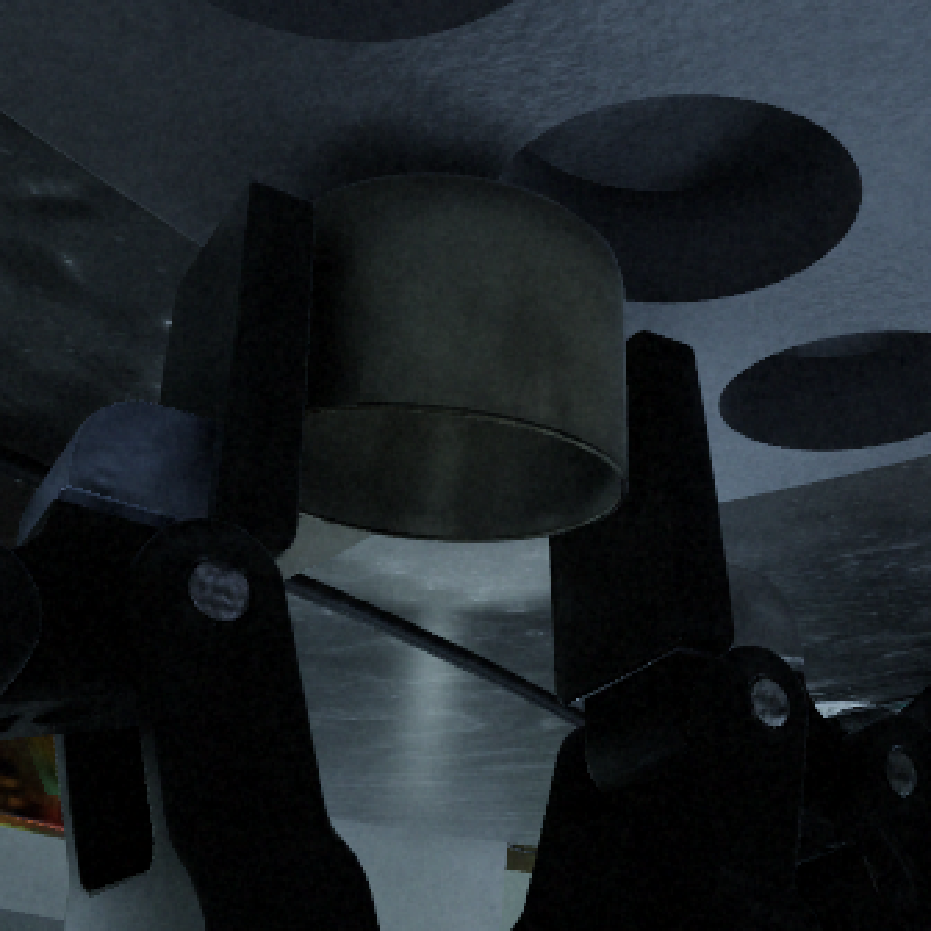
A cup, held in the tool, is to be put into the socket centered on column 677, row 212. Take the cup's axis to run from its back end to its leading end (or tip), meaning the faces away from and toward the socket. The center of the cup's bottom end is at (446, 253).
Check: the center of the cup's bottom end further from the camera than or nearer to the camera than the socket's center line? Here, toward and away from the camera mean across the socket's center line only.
Further

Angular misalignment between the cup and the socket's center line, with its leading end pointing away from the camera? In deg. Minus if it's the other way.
-1

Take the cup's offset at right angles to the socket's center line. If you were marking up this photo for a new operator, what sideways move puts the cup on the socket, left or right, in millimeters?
Right, 25.9 mm

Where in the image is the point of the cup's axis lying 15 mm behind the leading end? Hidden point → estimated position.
(435, 374)

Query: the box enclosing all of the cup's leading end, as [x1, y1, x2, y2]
[286, 162, 608, 326]

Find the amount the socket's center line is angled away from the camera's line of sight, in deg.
57

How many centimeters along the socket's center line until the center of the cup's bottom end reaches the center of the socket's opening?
0.42 cm

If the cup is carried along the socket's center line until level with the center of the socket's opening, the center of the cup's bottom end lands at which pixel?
(449, 222)

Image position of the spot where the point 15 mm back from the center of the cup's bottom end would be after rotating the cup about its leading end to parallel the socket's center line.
(436, 373)
